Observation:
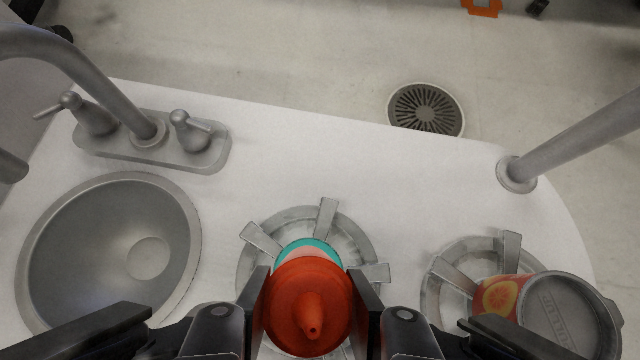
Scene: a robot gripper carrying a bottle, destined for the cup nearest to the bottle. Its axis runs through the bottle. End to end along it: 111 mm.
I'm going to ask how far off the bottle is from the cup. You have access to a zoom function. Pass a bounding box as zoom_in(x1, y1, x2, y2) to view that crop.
zoom_in(220, 160, 400, 340)
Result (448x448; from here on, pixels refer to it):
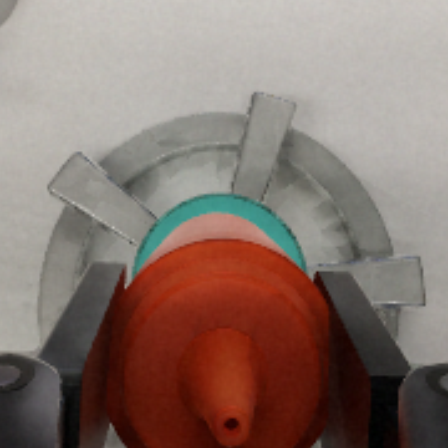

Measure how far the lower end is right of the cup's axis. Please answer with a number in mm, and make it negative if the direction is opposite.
-0.7

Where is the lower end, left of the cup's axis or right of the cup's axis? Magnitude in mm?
Left, 0.7 mm

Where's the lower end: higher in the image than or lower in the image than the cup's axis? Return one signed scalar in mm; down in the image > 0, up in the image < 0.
-0.4

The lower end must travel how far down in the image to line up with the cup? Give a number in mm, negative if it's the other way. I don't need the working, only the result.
0.4

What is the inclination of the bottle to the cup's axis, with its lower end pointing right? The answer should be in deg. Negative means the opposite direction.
-1

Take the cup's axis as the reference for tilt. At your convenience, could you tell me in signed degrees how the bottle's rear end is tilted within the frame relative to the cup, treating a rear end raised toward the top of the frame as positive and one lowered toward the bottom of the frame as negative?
-10°

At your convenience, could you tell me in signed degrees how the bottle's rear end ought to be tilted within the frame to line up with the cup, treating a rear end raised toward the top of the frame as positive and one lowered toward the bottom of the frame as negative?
+10°

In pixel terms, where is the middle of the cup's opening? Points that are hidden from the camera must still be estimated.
(220, 281)

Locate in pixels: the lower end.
(217, 279)

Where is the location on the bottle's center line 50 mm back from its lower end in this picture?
(218, 316)

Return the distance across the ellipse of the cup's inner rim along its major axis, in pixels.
179 px

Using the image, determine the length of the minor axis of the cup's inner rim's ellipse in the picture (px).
169 px

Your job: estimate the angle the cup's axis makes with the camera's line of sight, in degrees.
2°

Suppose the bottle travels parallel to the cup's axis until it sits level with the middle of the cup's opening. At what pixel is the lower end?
(217, 280)
